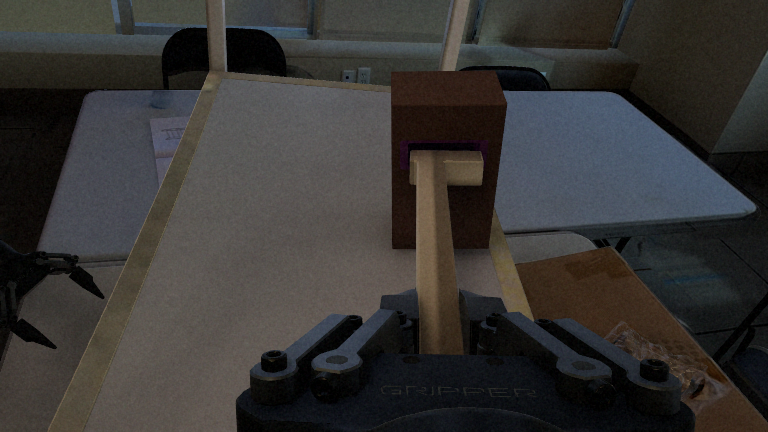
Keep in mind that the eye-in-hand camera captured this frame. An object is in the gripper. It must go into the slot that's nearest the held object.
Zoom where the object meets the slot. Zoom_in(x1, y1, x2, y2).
zoom_in(240, 90, 540, 390)
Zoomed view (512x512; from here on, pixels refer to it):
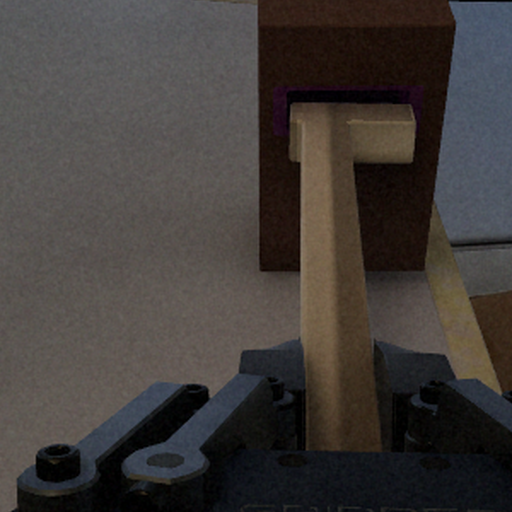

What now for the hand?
Swing the object's rear end 7° away from the viewer, pivoting on its leading end. Shift the object 3.4 mm toward the viewer. Then push it straight in.

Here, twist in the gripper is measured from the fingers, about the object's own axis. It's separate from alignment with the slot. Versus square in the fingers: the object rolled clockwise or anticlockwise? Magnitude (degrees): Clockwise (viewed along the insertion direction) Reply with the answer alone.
0°
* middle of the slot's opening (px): (347, 110)
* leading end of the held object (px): (349, 122)
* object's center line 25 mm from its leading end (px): (353, 154)
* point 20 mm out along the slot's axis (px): (351, 141)
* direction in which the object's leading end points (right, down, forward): [0.05, -0.51, 0.86]
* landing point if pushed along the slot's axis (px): (349, 118)
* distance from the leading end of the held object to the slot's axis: 3.4 mm
